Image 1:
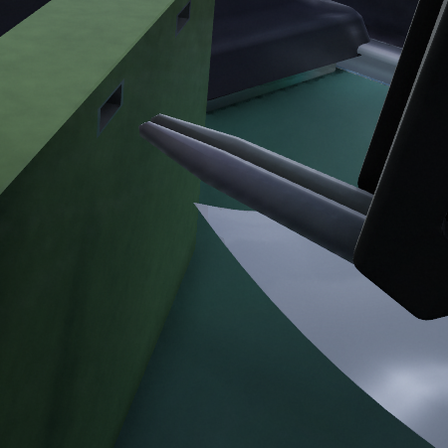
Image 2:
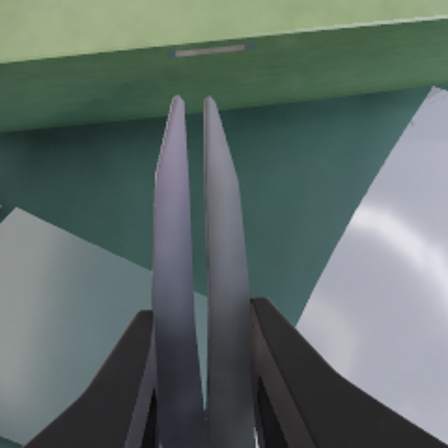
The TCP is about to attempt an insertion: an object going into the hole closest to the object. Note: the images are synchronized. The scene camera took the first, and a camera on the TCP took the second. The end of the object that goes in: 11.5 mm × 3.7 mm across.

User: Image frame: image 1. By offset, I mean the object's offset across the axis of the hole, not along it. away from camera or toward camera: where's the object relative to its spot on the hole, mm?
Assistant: toward camera, 4 mm

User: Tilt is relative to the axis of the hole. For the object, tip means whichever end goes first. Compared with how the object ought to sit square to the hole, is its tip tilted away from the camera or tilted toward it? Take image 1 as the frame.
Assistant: Toward it

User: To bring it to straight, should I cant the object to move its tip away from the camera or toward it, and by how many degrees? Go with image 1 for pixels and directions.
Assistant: Tip away from the camera, 3°

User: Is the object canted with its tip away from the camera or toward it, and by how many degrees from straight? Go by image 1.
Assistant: Tip toward the camera, 3°

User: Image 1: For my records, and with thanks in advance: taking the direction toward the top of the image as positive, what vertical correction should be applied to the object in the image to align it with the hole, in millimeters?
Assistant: +2 mm

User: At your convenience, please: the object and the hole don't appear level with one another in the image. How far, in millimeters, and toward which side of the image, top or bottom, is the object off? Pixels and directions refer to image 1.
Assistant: Toward the bottom, 2 mm

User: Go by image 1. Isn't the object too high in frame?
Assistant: No

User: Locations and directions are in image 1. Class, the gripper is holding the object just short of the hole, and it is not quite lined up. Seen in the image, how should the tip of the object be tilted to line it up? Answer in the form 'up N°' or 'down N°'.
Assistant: down 16°
